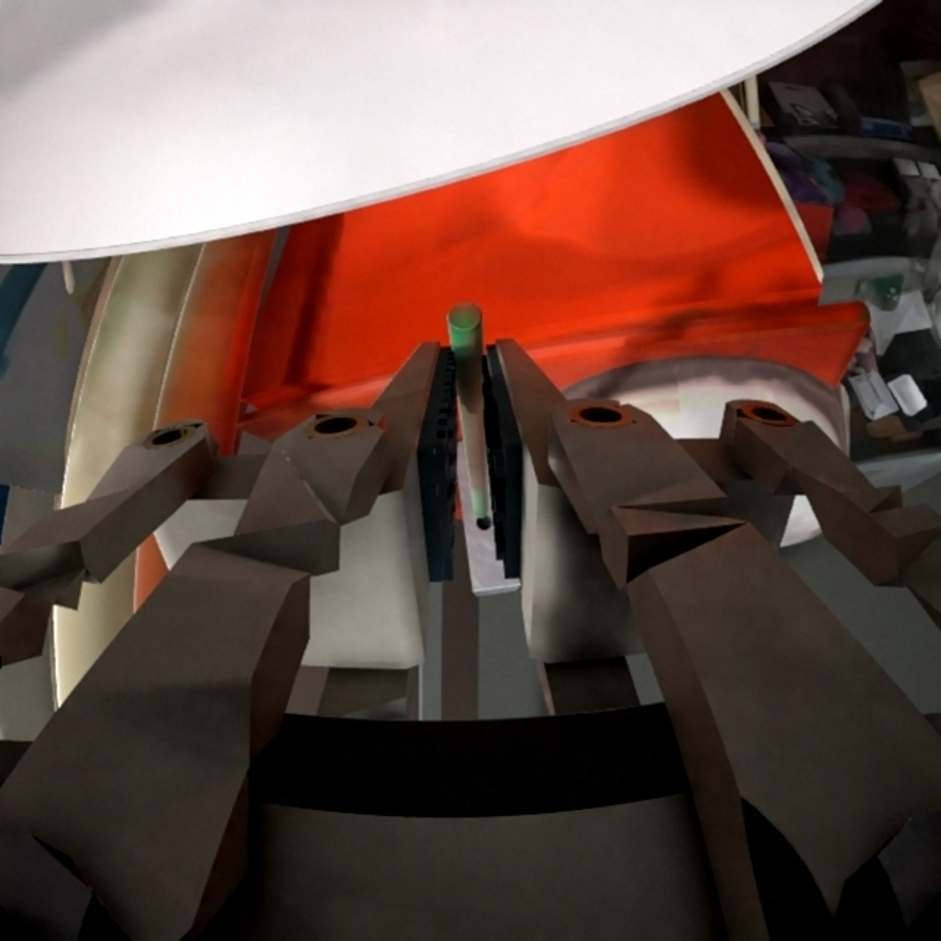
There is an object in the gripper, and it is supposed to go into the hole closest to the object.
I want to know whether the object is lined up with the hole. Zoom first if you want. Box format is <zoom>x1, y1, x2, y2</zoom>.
<zoom>400, 440, 550, 590</zoom>
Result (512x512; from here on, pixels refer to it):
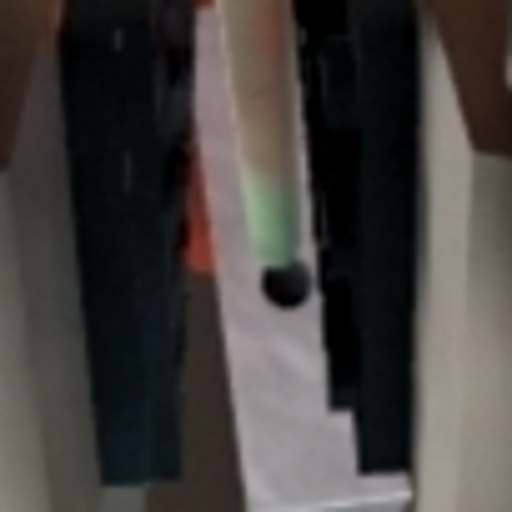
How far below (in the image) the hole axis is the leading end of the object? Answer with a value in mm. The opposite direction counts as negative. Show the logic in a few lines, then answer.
Leading end at (275, 241), hole at (287, 282)
Gap along the axis ≈ 25.4 mm
Pushed straight in, it lands at (280, 279)
Its miss has a component of 2.9 px toward the top of the picture
Scale that way ≈ 6.89 px/mm
Offset = 2.9 / 6.89 = 0.4 mm
So: -0.4
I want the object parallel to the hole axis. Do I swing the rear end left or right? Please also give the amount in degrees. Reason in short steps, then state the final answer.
Leading end at (275, 241)
50 mm back along its center line: (263, 101)
If it were straight, that would be at (262, 131)
The difference has a component of 1.3 px right
At about 10.17 px/mm, that's 1.3 / 10.17 = 0.1 mm
Its rear end leans asin(0.1 / 50) = 0° that way
So: 0°
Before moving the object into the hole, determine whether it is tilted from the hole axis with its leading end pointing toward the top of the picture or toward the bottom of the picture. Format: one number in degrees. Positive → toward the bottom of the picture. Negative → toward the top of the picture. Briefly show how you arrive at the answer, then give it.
Leading end at (275, 241)
50 mm back along its center line: (263, 101)
If it were straight, that would be at (262, 131)
The difference has a component of 30.4 px toward the top of the picture
At about 9.74 px/mm, that's 30.4 / 9.74 = 3.1 mm
Its rear end leans asin(3.1 / 50) = 4° that way, so its leading end points toward the bottom of the picture
So: 4
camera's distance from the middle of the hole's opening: 23.5 cm
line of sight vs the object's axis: 16°
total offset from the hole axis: 1.1 mm
